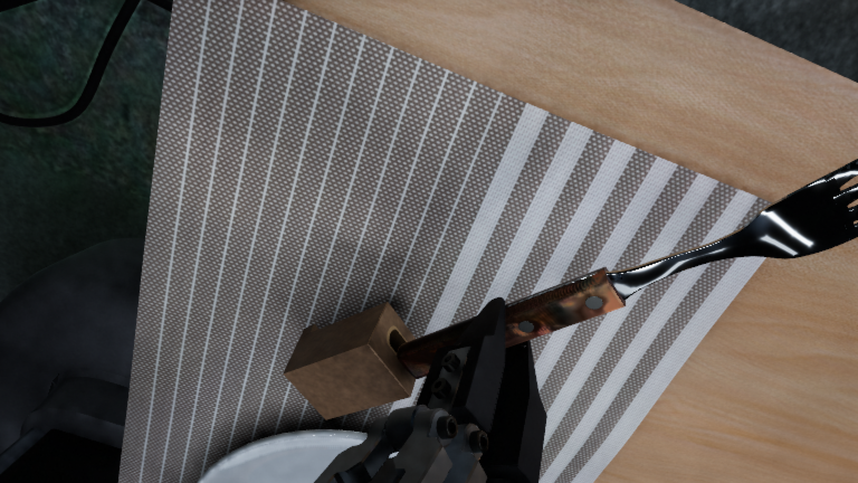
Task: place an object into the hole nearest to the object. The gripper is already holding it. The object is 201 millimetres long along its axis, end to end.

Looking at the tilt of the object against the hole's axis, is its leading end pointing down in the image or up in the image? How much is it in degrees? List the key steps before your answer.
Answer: Leading end at [406, 362]
50 mm back along its center line: [497, 329]
If it were straight, that would be at [503, 332]
The difference has a component of 4.7 px up in the image
At about 2.51 px/mm, that's 4.7 / 2.51 = 1.9 mm
Its back end leans asin(1.9 / 50) = 2° that way, so its leading end points down in the image
Answer: down, 2 degrees

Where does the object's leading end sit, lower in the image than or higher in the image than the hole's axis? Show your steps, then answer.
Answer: Leading end at [406, 362], hole at [401, 347]
Gap along the axis ≈ 0.8 mm
Pushed straight in, it lands at [405, 362]
Its miss has a component of 15.9 px down in the image
Scale that way ≈ 2.2 px/mm
Offset = 15.9 / 2.2 = 7.2 mm
Answer: lower

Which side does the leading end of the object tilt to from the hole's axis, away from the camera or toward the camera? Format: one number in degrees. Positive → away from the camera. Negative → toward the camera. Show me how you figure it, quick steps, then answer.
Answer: If it were straight, the object would be seen about 57° from end-on
It's seen about 51° from end-on
Its back end leans 57 - 51 = 6° toward the camera, so its leading end points away from the camera
Answer: +6
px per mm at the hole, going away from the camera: 1.2
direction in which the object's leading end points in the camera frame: [-0.77, 0.41, 0.49]
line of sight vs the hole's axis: 56 degrees
